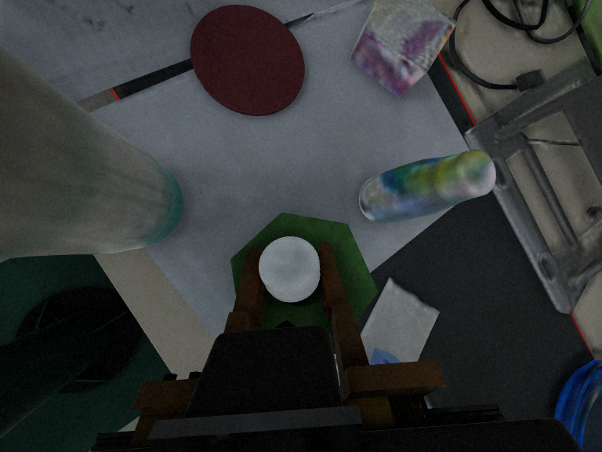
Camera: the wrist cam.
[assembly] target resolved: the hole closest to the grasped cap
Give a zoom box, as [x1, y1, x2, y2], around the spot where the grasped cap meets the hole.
[230, 210, 370, 350]
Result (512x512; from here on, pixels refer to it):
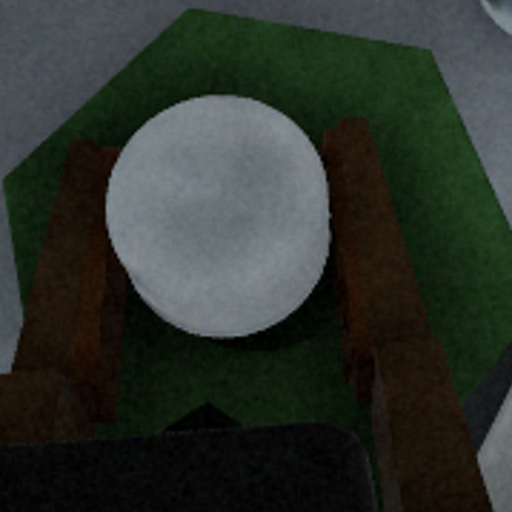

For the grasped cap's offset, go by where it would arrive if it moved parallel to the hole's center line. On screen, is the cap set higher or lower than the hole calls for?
lower

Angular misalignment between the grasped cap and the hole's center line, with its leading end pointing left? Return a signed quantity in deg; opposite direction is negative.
1

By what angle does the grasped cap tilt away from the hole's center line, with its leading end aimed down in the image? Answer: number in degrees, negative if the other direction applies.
3
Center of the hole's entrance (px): (257, 235)
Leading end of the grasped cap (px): (226, 230)
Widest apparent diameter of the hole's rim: 221 px
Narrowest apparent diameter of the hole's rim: 216 px
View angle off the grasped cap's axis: 18 degrees

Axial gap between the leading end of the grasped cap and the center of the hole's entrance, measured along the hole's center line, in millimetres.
Can't tell exactly when looking along the axis: probably 2 to 16 mm. A look from the side would help.
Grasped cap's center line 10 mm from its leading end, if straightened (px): (219, 211)
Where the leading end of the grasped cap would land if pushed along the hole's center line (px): (231, 242)
